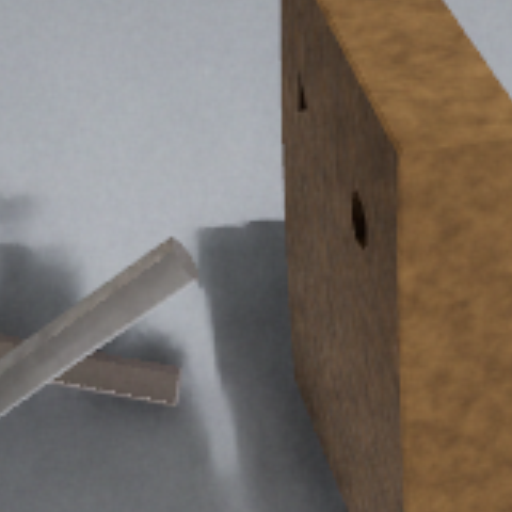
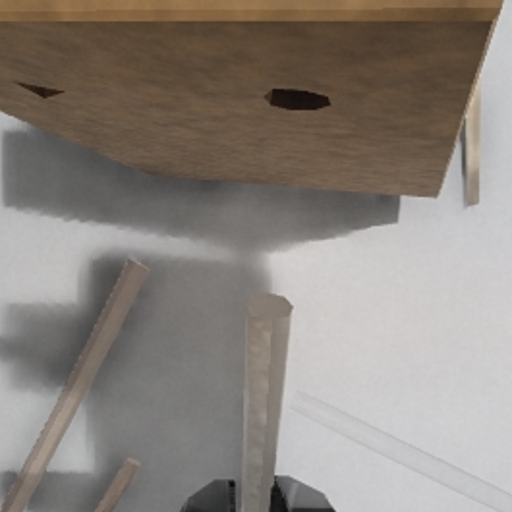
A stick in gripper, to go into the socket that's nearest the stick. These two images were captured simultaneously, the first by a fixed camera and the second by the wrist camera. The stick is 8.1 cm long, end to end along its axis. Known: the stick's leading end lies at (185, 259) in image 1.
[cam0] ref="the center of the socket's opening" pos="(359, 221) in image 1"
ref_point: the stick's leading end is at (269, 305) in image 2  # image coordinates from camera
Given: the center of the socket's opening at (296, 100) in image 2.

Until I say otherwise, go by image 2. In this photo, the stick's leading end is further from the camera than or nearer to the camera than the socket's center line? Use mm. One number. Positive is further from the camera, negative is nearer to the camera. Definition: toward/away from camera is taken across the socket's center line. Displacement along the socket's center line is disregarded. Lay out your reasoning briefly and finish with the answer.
Image 2: leading end at (269, 305), socket at (296, 100)
Image 1: leading end at (185, 259), socket at (359, 221)
Let g be the gap along the axis, d the offset away from image 2's camera, and s the offset to the right in image 2
s ≈ 0.1 mm
In image 2 it looks 23.5 mm out along the axis: 0.97 g + 0.25 d = 23.5
In image 1 it looks 1.1 mm across the axis (down is positive): 0.68 d + 0.73 s = 1.1
Solving: g = 23.8 mm, d = 1.5 mm
Final answer: 1.5

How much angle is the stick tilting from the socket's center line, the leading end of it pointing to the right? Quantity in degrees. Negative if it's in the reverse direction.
-3

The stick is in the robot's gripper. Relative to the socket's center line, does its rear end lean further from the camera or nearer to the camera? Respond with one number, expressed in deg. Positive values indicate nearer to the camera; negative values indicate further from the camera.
-29

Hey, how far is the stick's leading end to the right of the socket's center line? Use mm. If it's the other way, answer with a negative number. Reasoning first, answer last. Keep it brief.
Leading end at (269, 305), socket at (296, 100)
Gap along the axis ≈ 23.9 mm
Pushed straight in, it lands at (296, 104)
Its miss has a component of 0.6 px to the right
Scale that way ≈ 8.21 px/mm
Offset = 0.6 / 8.21 = 0.1 mm
Final answer: 0.1
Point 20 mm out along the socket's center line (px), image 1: (214, 245)
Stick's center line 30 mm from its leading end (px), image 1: (10, 379)
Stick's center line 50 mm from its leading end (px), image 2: (255, 509)
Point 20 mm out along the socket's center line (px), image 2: (272, 276)
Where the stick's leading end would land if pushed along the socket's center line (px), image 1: (358, 229)
